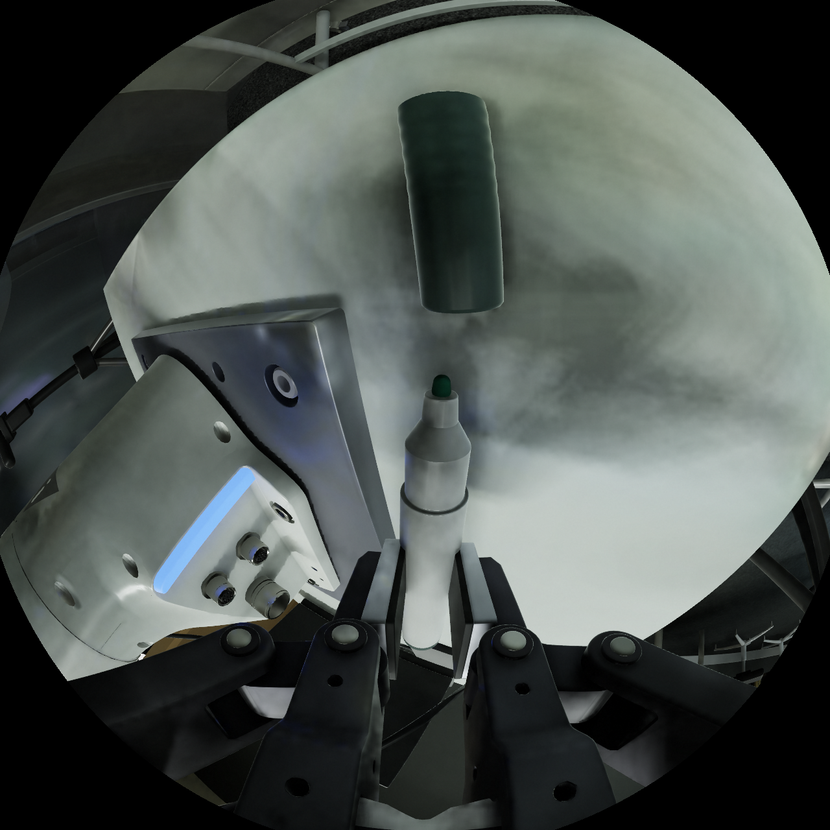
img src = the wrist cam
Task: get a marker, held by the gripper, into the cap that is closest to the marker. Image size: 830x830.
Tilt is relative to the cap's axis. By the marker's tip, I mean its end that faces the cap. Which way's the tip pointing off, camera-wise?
Away from the camera.
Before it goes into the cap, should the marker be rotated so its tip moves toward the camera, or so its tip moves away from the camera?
It should be rotated so its tip moves toward the camera.
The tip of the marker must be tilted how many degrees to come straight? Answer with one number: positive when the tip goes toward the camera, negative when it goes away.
+9°
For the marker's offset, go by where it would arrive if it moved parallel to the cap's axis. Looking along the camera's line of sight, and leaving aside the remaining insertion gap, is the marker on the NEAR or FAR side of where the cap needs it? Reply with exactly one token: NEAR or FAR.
NEAR
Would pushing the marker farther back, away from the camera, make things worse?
No
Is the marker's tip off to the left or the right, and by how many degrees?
The right, 7°
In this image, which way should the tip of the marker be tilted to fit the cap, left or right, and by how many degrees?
Left, 7 degrees
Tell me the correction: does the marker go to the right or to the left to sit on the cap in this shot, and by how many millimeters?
To the right, 5.1 millimeters
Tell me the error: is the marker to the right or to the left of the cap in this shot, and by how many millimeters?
To the left, 5.1 millimeters
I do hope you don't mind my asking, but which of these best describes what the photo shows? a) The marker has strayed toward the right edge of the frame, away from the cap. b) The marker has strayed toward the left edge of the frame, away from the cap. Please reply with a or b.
b
